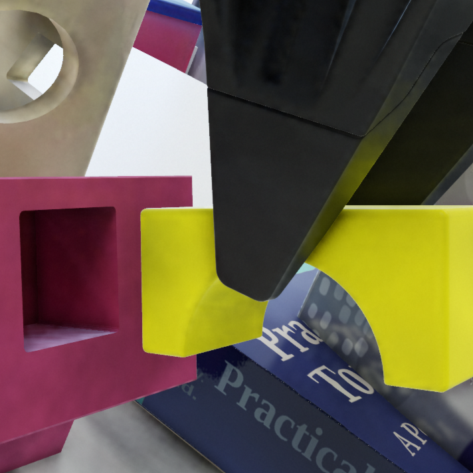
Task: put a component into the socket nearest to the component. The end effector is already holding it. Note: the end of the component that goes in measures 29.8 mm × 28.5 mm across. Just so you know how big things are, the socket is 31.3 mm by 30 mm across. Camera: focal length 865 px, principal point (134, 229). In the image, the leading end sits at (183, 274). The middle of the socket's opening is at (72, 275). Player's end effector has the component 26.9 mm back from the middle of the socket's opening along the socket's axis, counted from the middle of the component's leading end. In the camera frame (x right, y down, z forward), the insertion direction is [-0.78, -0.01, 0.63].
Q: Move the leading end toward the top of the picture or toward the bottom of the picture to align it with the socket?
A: down

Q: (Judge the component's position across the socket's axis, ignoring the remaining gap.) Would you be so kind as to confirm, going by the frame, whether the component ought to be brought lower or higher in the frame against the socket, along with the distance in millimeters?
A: Lower, 1.4 mm

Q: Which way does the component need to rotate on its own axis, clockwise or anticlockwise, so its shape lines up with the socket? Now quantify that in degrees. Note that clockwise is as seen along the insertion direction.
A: anticlockwise, 1°

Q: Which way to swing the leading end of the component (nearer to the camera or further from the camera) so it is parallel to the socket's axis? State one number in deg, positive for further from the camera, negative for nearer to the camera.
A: 0

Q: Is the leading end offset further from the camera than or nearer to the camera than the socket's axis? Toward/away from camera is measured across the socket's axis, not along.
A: further

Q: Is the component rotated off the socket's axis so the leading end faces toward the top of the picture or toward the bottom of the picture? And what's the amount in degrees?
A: up, 1°

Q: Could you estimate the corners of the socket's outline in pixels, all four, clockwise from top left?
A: (19, 210), (115, 206), (119, 331), (23, 353)

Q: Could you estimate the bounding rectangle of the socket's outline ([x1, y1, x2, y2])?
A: [19, 206, 119, 353]

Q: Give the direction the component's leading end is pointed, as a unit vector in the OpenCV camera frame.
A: [-0.77, -0.02, 0.63]

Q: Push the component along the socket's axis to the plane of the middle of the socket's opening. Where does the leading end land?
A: (87, 269)

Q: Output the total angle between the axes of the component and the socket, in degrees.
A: 1°
